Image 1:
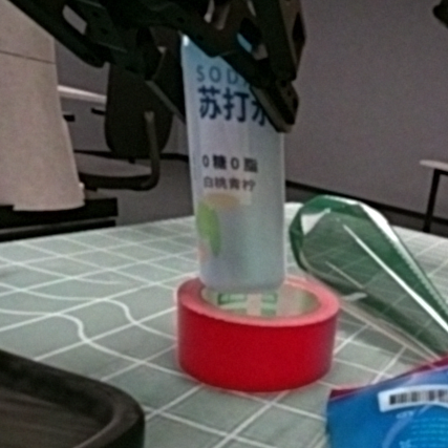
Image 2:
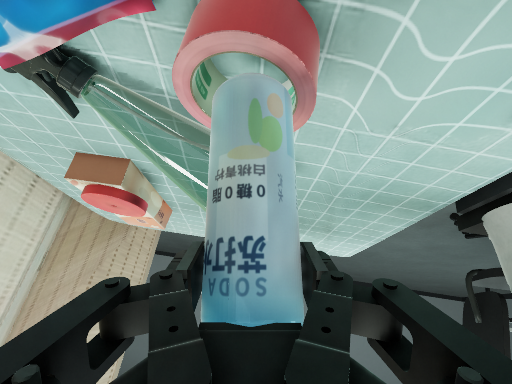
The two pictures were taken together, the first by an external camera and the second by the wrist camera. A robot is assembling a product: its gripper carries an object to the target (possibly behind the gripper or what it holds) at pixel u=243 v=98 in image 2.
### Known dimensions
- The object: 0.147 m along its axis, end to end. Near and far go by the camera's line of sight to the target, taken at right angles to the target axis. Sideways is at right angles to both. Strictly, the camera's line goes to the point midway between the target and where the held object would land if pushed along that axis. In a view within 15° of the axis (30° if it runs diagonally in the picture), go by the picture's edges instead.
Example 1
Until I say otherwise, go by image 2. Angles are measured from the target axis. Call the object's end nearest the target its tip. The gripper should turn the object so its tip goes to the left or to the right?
So the tip goes to the right.
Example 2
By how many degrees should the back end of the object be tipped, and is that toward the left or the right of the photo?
10°, toward the left.
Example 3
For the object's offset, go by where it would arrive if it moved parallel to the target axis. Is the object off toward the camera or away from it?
toward
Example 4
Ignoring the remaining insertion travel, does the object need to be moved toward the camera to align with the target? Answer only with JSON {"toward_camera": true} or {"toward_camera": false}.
{"toward_camera": false}
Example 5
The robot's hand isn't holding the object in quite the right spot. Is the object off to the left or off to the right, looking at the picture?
It's off to the right.
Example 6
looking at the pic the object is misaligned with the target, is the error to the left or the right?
to the right
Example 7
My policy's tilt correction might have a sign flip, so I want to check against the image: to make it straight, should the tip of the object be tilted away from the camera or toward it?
The tip should be tilted away from the camera.
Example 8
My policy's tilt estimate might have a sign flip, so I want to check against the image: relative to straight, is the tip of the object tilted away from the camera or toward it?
The tip is tilted toward the camera.
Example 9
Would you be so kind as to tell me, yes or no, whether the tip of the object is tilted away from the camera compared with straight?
No
